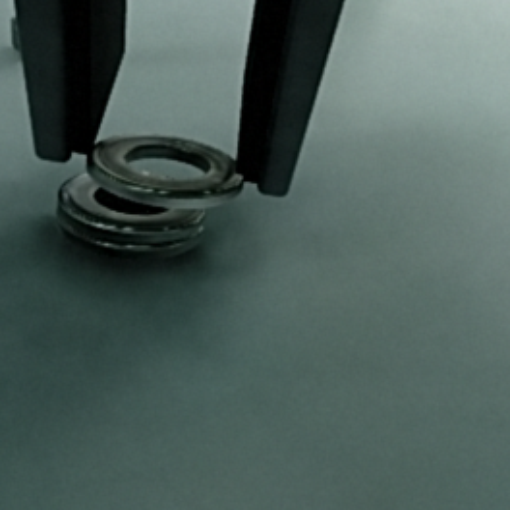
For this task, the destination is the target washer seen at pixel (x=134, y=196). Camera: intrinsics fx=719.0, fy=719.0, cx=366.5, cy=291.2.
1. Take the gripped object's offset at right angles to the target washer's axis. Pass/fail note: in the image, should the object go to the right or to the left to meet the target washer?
To the left
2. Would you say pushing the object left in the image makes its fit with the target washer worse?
No
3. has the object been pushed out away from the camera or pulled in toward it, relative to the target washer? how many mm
pulled in toward the camera, 5.0 mm
